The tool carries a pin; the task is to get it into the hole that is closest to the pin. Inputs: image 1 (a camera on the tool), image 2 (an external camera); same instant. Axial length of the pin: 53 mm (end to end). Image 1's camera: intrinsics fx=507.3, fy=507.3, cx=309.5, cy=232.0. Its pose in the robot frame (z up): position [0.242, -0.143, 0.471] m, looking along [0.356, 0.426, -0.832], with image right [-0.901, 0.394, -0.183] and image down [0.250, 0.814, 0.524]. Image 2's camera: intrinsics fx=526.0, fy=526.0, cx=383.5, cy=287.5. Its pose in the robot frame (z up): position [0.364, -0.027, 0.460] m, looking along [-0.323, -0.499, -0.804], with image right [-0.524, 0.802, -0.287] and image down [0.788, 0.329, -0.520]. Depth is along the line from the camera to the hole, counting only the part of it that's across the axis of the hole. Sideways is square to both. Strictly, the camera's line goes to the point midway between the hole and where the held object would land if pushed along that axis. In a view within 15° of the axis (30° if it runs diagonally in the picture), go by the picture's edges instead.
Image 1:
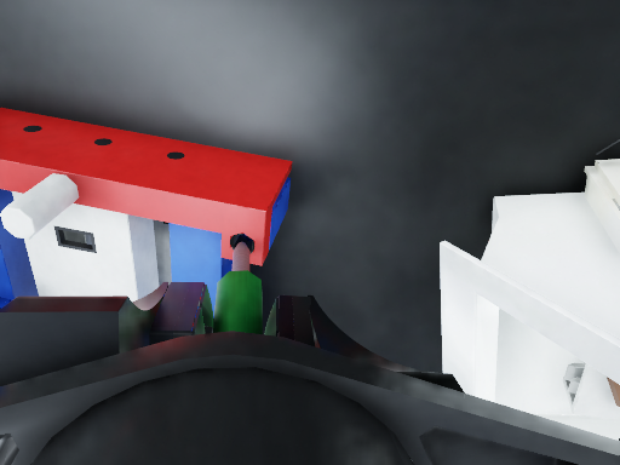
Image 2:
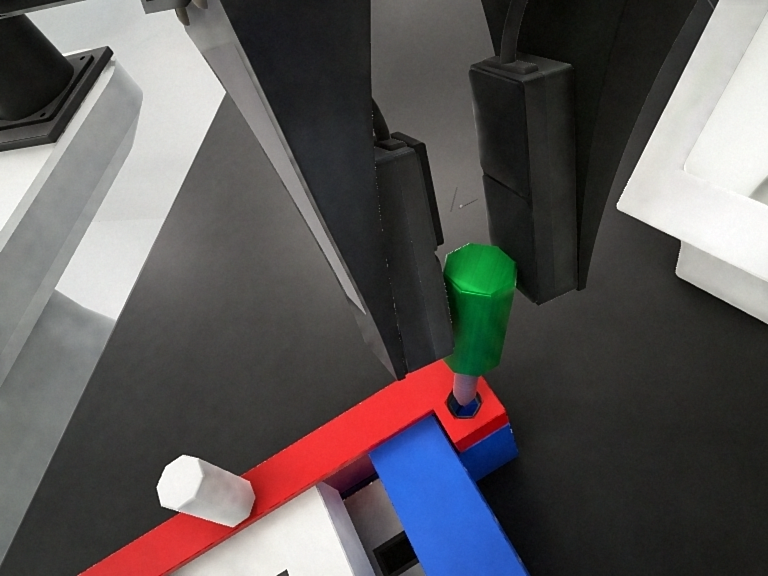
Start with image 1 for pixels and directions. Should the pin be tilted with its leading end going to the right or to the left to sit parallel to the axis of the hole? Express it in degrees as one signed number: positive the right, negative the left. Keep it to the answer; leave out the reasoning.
14
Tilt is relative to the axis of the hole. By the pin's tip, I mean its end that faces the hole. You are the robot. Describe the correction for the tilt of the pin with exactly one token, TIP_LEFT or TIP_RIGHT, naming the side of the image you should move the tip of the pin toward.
TIP_RIGHT
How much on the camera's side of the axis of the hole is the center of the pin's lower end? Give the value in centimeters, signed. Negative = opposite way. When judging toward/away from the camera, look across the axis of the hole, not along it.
0.02
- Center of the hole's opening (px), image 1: (242, 244)
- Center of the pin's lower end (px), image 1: (242, 244)
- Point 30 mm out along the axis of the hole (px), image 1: (214, 296)
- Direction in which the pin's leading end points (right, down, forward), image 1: [-0.09, -0.54, 0.83]
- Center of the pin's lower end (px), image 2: (463, 401)
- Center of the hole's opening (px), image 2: (463, 402)
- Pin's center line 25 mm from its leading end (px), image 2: (470, 348)
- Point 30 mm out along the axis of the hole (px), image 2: (441, 355)
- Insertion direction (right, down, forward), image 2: [0.29, 0.52, 0.80]
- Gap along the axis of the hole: 0.03 cm
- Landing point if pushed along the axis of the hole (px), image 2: (463, 401)
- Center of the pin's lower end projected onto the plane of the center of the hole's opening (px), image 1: (242, 244)
